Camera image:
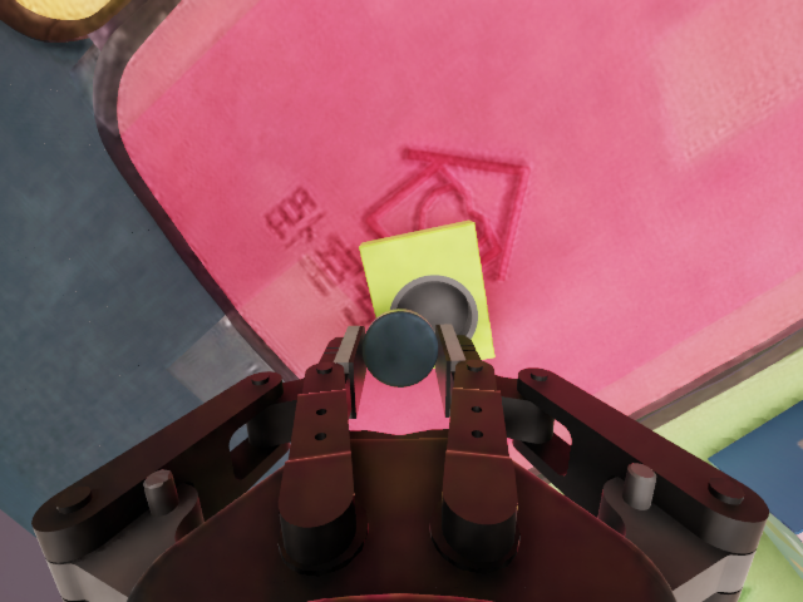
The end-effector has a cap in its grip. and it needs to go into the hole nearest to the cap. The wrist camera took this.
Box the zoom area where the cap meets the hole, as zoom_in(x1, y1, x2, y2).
zoom_in(250, 220, 470, 440)
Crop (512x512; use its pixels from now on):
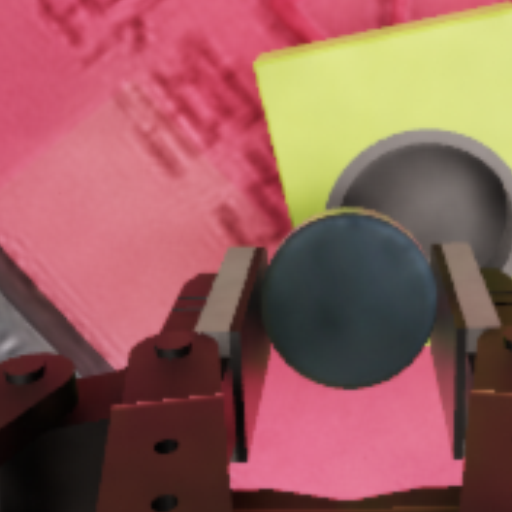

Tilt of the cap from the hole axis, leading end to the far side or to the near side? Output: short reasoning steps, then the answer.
If it were straight, the cap would be seen about 23° from end-on
It's seen about 7° from end-on
Its back end leans 23 - 7 = 16° to the near side, so its leading end points to the far side
Answer: Far side

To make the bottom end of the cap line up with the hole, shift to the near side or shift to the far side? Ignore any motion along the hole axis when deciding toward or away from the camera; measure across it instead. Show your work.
Leading end at x=349, y=289, hole at x=426, y=229
Gap along the axis ≈ 10.3 mm
Pushed straight in, it lands at x=350, y=269
Its miss has a component of 35.4 px to the far side
Scale that way ≈ 4.66 px/mm
Offset = 35.4 / 4.66 = 7.6 mm
Answer: Near side

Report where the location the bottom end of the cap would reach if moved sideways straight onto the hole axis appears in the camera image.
x=429, y=247

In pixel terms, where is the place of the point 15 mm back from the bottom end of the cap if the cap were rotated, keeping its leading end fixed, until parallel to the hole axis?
x=347, y=323
